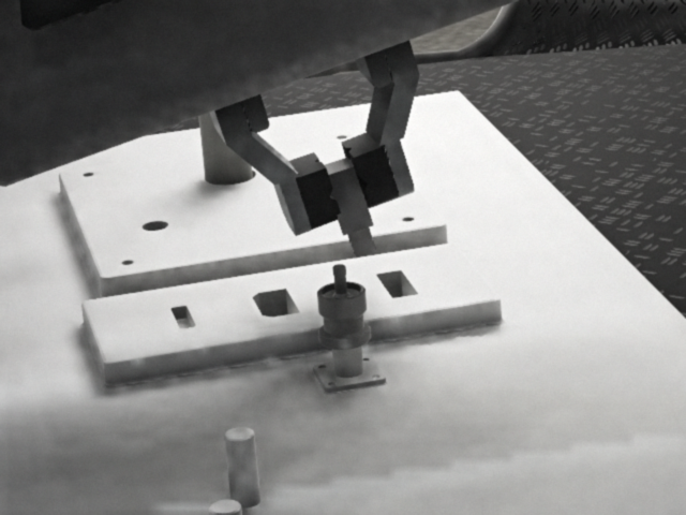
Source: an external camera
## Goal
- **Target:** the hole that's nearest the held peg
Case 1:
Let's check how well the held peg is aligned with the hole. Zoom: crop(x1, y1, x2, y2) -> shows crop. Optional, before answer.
crop(250, 110, 490, 350)
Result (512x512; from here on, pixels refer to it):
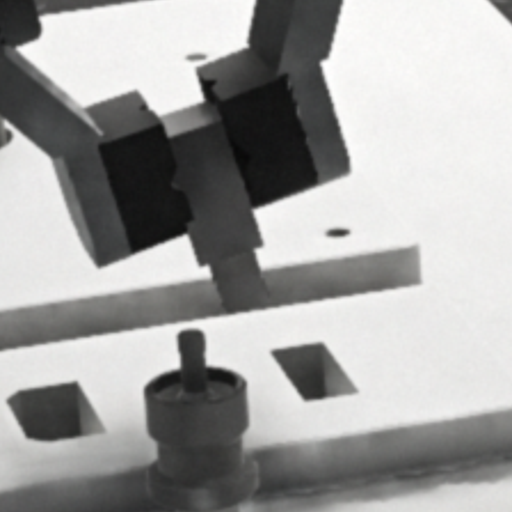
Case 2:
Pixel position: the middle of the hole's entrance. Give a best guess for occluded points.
[313, 370]
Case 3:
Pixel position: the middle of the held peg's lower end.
[239, 286]
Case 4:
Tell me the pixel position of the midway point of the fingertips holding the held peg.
[218, 218]
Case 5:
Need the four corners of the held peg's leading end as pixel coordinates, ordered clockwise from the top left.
[209, 271], [253, 256], [270, 301], [225, 316]
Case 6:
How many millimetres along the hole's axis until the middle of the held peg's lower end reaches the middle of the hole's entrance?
14.1 mm
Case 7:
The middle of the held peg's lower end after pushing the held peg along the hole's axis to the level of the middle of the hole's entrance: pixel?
[247, 380]
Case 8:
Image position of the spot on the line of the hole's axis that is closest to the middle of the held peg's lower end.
[306, 276]
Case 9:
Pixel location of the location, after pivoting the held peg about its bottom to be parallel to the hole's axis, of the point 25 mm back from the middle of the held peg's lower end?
[226, 115]
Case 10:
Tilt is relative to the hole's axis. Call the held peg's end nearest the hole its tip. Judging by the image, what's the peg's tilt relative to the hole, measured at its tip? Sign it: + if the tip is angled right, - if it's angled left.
12°
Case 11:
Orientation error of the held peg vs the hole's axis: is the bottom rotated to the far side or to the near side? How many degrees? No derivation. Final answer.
far side, 1°
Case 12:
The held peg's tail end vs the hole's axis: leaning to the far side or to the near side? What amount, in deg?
near side, 1°
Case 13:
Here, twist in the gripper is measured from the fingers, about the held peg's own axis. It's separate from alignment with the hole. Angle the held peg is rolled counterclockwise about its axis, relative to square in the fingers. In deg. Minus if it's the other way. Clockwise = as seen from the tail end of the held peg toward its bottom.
-6
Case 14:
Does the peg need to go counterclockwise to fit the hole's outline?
Yes
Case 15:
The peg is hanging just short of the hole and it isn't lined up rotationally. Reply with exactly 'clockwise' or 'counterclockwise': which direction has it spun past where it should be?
clockwise
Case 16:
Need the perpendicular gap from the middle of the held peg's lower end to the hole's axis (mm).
9.5 mm
